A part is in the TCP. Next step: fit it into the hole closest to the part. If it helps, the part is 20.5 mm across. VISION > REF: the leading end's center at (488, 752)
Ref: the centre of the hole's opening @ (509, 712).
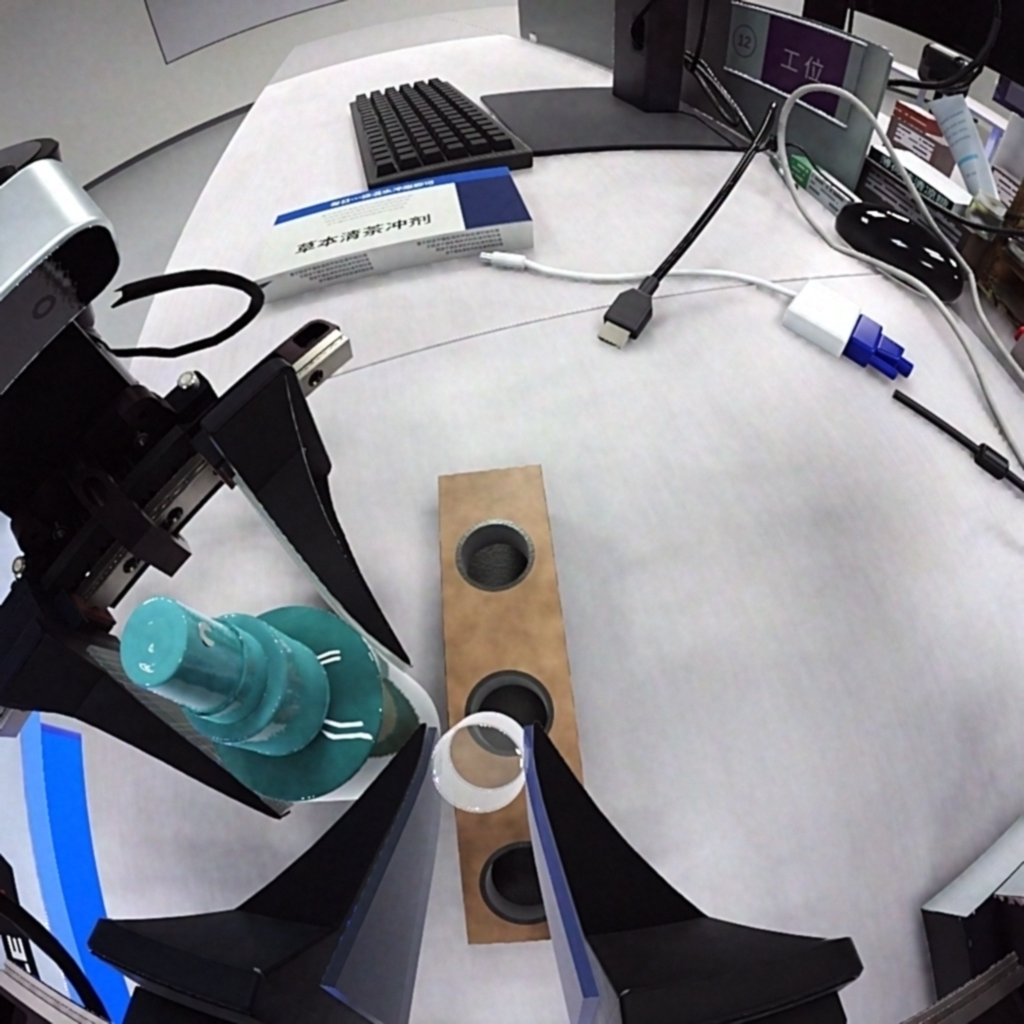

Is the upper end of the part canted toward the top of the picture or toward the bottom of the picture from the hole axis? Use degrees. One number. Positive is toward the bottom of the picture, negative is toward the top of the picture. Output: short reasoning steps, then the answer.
Leading end at (488, 752)
20 mm back along its center line: (480, 764)
If it were straight, that would be at (478, 748)
The difference has a component of 16.0 px toward the bottom of the picture
At about 4.61 px/mm, that's 16.0 / 4.61 = 3.5 mm
Its upper end leans asin(3.5 / 20) = 10° that way, so its leading end points toward the top of the picture
Final answer: 10
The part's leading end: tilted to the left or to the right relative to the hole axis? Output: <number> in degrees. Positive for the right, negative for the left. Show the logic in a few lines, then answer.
Leading end at (488, 752)
20 mm back along its center line: (480, 764)
If it were straight, that would be at (478, 748)
The difference has a component of 2.0 px to the right
At about 4.76 px/mm, that's 2.0 / 4.76 = 0.4 mm
Its upper end leans asin(0.4 / 20) = 1° that way, so its leading end points to the left
Final answer: -1
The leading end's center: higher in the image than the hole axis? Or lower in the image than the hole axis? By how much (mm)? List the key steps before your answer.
Leading end at (488, 752), hole at (509, 712)
Gap along the axis ≈ 15.2 mm
Pushed straight in, it lands at (494, 754)
Its miss has a component of 41.3 px toward the bottom of the picture
Scale that way ≈ 3.49 px/mm
Offset = 41.3 / 3.49 = 11.8 mm
Final answer: lower, 11.8 mm
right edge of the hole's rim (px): (547, 712)
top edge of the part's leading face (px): (488, 711)
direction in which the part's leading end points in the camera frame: [0.04, 0.33, 0.94]
